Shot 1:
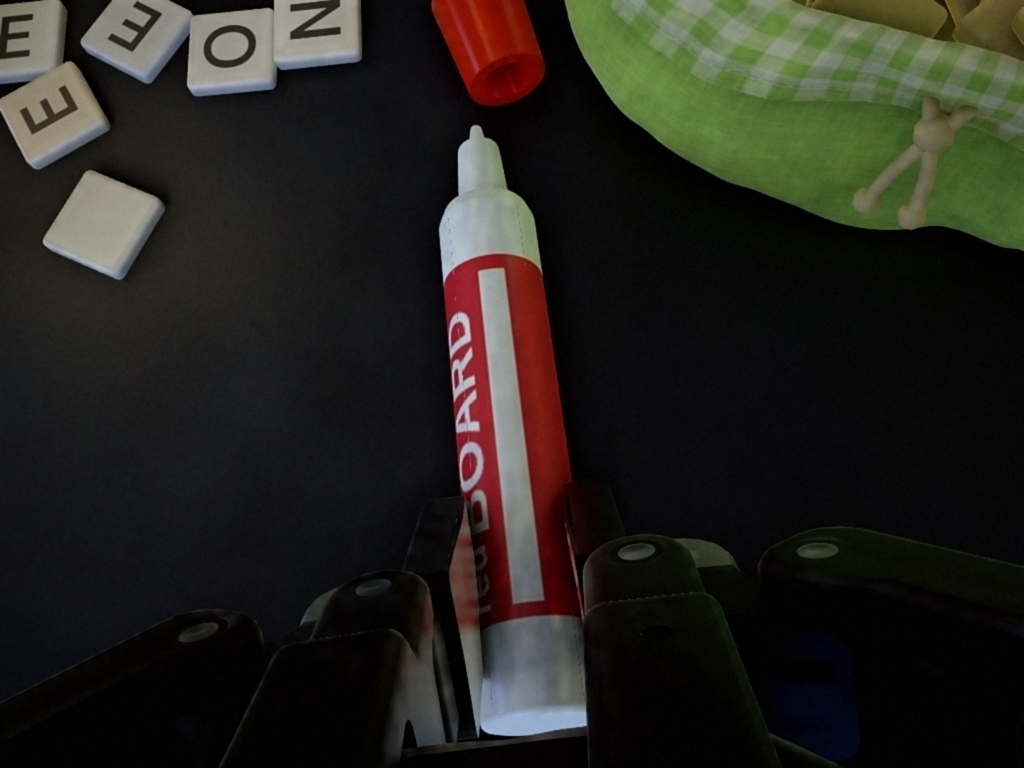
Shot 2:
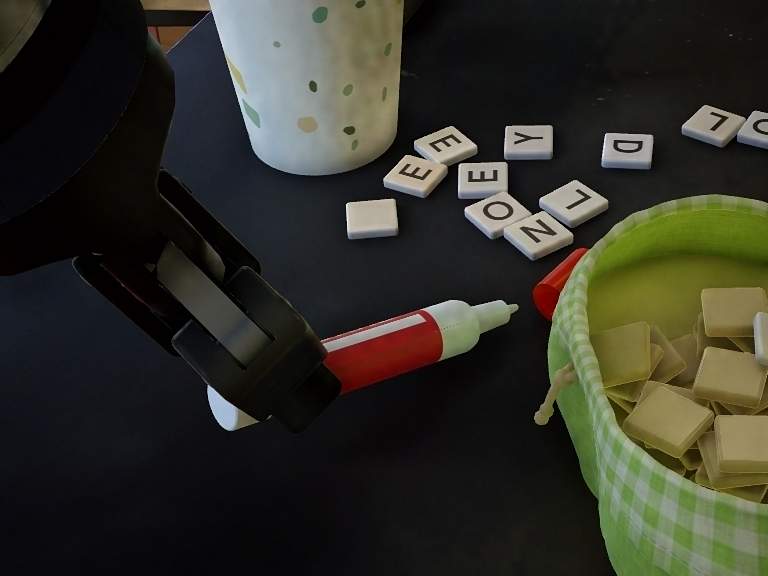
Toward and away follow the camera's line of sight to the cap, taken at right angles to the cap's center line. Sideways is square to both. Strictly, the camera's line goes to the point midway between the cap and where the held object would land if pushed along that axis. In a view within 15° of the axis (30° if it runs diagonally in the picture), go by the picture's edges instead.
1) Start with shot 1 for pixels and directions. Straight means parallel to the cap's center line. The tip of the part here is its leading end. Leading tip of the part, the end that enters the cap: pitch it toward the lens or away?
Toward the lens
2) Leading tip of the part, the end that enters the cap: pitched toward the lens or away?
Away
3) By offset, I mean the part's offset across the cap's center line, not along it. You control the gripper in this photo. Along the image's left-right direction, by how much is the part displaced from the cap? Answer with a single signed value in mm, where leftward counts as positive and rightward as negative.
+9.3 mm
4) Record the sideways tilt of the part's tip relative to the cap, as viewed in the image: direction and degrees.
Right, 10°
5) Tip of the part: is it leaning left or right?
Right.
